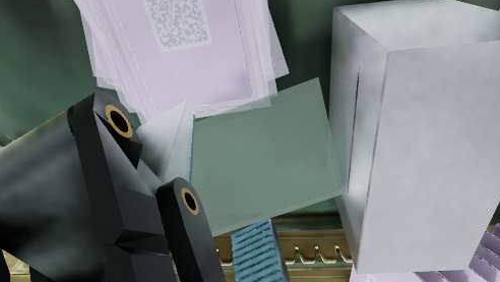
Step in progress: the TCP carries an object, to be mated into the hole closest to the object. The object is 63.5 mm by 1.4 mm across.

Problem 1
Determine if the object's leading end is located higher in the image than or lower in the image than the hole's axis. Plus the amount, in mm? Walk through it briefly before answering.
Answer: Leading end at (333, 142), hole at (352, 141)
Gap along the axis ≈ 7.3 mm
Pushed straight in, it lands at (349, 141)
Its miss has a component of 0.3 px up in the image
Scale that way ≈ 2.25 px/mm
Offset = 0.3 / 2.25 = 0.1 mm
=> 0.1 mm higher
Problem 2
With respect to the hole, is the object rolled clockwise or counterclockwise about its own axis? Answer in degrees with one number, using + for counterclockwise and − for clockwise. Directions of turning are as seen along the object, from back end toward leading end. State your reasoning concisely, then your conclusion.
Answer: Across its leading end, its midline runs from (318, 76) to (344, 193)
Matched to the hole, that would run from (318, 77) to (344, 192)
So it's rolled about 1° counterclockwise
=> 1
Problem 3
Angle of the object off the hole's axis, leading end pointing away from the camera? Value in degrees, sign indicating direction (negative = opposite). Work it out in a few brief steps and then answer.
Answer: If it were straight, the object would be seen about 80° from end-on
It's seen about 80° from end-on
Its back end leans 80 - 80 = 0°
=> 0
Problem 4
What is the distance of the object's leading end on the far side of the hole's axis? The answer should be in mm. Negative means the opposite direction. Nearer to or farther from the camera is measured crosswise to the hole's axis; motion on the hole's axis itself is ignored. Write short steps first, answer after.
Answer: Leading end at (333, 142), hole at (352, 141)
Gap along the axis ≈ 7.3 mm
Pushed straight in, it lands at (349, 141)
Its miss has a component of 2.9 px away from the camera
Scale that way ≈ 0.53 px/mm
Offset = 2.9 / 0.53 = 5.5 mm
=> 5.5
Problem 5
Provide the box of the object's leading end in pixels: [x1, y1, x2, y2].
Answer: [318, 76, 344, 193]
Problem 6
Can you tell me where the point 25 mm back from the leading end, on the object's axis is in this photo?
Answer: (281, 160)
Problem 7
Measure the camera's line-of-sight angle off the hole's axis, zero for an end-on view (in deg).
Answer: 77
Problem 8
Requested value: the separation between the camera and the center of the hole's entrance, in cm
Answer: 13.8 cm
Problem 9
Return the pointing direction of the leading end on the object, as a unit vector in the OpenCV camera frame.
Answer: [0.94, -0.33, -0.09]
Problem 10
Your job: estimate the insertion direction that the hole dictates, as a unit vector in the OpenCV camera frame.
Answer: [0.99, -0.07, -0.07]
